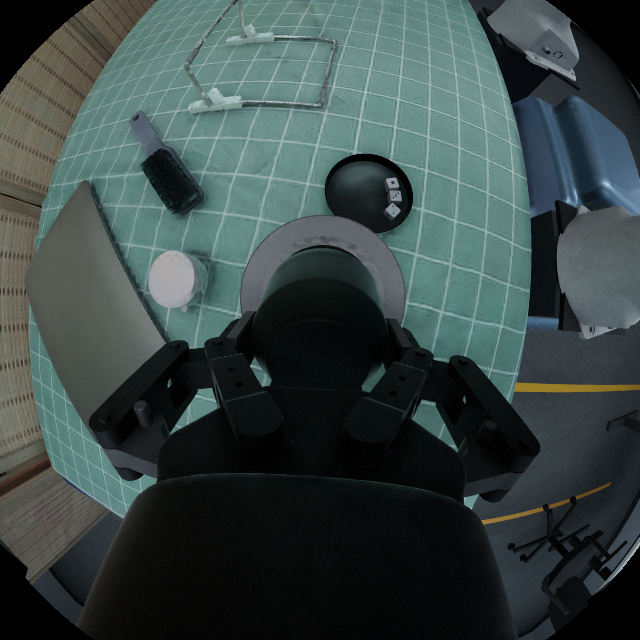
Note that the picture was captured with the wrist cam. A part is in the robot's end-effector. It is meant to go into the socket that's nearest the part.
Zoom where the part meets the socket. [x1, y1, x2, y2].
[200, 210, 420, 430]
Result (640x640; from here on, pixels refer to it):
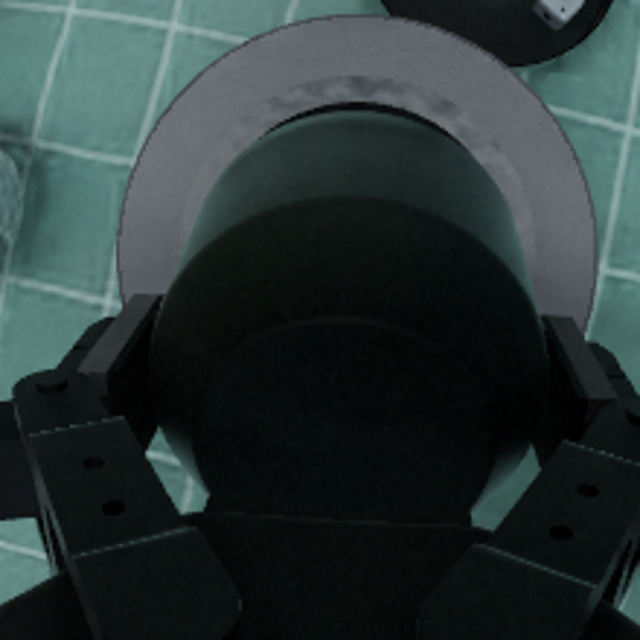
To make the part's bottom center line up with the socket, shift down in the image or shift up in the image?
Up
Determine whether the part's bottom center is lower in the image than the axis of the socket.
Yes
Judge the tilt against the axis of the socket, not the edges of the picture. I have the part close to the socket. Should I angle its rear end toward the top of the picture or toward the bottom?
Top
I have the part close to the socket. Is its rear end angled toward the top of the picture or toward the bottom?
Bottom
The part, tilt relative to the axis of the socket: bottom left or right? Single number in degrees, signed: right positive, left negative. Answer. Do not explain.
1
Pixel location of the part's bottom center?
(355, 276)
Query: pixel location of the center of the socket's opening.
(357, 252)
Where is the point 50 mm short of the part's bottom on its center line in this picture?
(346, 394)
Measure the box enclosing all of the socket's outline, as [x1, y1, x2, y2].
[205, 101, 508, 404]
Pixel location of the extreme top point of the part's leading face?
(352, 110)
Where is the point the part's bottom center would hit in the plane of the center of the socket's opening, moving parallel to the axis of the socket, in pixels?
(355, 275)
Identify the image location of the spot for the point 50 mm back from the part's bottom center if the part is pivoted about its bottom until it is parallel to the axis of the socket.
(352, 277)
